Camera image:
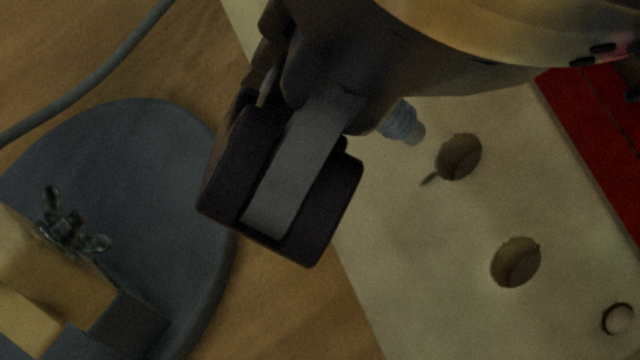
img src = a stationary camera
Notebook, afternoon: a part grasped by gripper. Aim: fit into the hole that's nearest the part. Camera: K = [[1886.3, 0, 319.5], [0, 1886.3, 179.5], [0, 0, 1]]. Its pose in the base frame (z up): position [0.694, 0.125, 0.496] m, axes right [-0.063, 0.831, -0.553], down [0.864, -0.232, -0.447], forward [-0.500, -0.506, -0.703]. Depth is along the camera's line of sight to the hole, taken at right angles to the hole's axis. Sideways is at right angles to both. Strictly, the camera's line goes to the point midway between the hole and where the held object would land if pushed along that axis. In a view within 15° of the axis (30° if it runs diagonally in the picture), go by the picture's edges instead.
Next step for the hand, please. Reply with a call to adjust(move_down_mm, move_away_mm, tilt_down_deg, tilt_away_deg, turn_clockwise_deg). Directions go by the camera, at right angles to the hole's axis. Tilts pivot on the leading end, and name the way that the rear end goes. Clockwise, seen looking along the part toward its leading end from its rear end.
adjust(-3.4, -4.8, -2, -3, 0)

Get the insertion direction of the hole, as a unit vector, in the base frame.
[0.00, 0.00, -1.00]

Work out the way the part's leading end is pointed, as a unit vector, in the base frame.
[0.01, 0.07, -1.00]

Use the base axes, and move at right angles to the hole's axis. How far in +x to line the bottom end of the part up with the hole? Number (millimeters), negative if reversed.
1

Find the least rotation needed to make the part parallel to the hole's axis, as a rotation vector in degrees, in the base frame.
[-4, 1, 0]
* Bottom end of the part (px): (415, 135)
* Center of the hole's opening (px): (458, 156)
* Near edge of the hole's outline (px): (473, 169)
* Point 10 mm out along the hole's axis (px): (439, 139)
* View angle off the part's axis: 47 degrees
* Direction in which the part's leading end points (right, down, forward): [0.61, 0.44, 0.66]
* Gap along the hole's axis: 13 mm
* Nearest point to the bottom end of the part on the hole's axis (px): (434, 134)
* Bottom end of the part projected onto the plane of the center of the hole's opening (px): (440, 157)
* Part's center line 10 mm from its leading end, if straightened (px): (396, 117)
